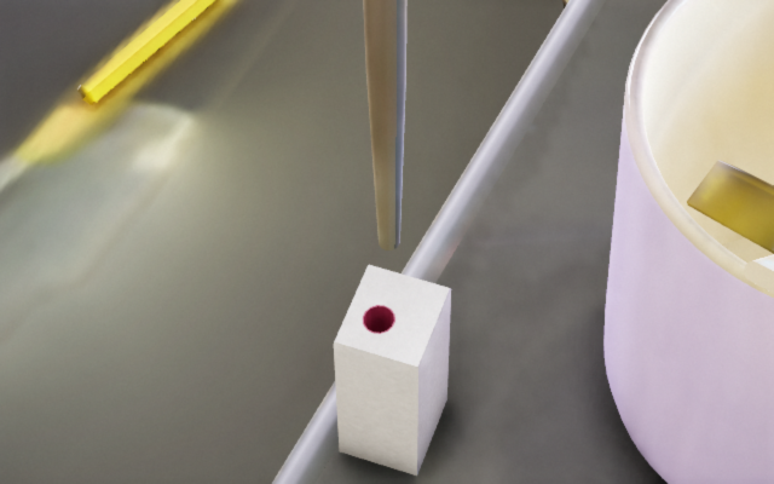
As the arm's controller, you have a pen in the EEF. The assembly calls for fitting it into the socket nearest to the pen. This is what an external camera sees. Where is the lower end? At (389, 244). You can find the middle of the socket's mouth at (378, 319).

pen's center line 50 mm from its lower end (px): (385, 60)
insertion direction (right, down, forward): [0.01, 0.58, 0.81]
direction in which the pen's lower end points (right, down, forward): [0.01, 0.58, 0.81]
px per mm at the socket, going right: 5.1
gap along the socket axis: 33.6 mm
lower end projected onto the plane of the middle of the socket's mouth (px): (390, 345)
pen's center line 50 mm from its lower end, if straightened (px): (387, 61)
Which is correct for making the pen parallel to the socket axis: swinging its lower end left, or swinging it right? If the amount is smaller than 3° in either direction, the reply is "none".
none
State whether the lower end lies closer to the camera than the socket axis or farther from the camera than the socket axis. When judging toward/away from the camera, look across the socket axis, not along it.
closer
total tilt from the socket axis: 0°
